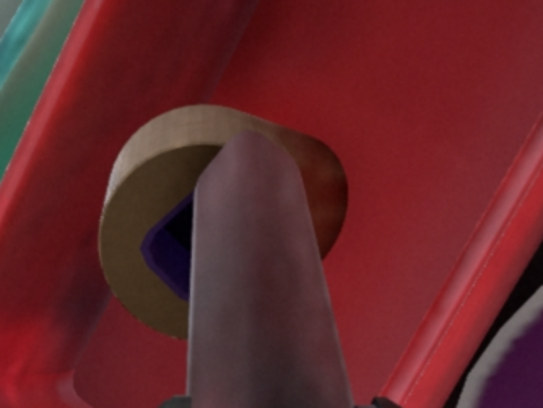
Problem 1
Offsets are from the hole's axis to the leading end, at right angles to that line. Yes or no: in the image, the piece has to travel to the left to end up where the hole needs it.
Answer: Yes

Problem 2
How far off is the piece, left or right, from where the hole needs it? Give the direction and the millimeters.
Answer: 8 mm right

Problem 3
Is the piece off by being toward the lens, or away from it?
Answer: Toward the lens, 12 mm.

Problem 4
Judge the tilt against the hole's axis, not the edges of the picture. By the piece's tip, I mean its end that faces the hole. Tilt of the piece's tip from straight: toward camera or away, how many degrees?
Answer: Away, 2°

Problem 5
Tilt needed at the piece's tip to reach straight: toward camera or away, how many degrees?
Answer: Toward, 2°

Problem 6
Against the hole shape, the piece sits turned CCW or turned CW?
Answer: CCW

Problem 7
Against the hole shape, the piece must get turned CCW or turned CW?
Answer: CW
